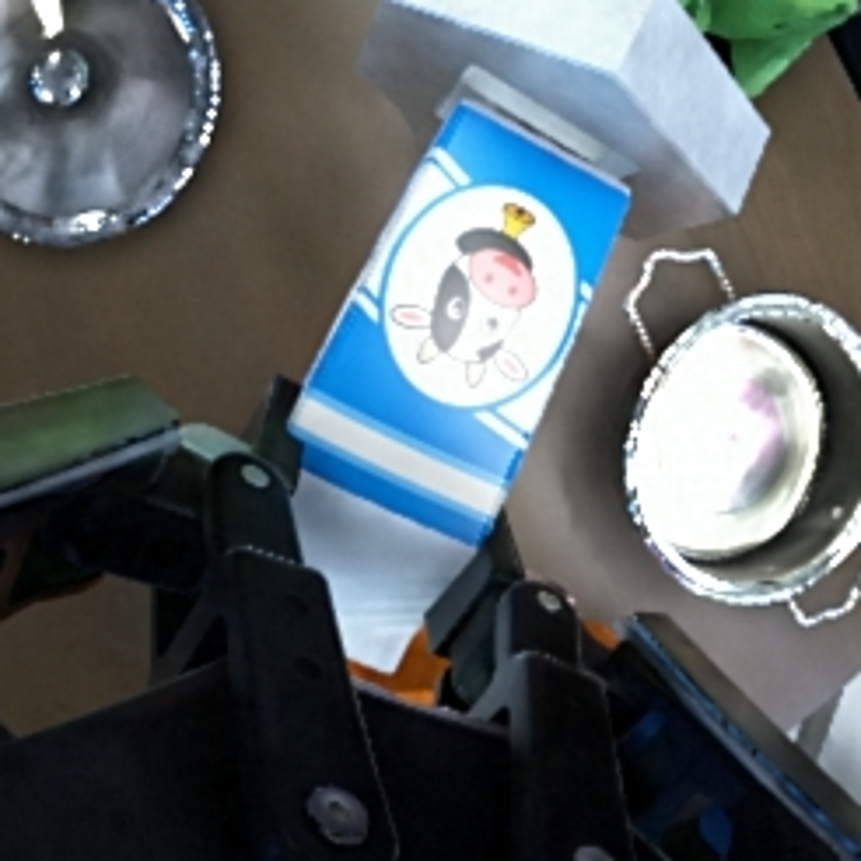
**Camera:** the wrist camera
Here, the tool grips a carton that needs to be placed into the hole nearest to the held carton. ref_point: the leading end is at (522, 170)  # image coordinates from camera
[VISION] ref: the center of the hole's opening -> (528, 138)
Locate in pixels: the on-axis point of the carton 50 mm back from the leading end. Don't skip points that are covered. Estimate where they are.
(422, 379)
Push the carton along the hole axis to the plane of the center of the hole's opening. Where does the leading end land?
(537, 142)
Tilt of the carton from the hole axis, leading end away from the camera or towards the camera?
Away
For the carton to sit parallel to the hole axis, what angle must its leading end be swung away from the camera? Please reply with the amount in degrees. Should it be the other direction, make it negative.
-8
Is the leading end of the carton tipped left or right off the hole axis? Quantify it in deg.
Left, 2°
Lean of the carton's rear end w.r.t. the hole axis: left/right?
Right
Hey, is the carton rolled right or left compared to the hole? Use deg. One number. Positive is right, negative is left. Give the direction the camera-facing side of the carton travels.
-3
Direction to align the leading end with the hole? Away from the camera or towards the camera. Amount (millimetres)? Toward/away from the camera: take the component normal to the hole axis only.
Hard to tell from this view: somewhere between 8.0 mm towards and 3.0 mm away. I'd look again from closer, or from another side.
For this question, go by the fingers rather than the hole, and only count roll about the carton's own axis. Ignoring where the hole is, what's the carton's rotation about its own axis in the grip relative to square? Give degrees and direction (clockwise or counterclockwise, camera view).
7° counterclockwise
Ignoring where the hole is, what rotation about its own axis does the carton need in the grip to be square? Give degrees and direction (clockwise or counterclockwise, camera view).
7° clockwise
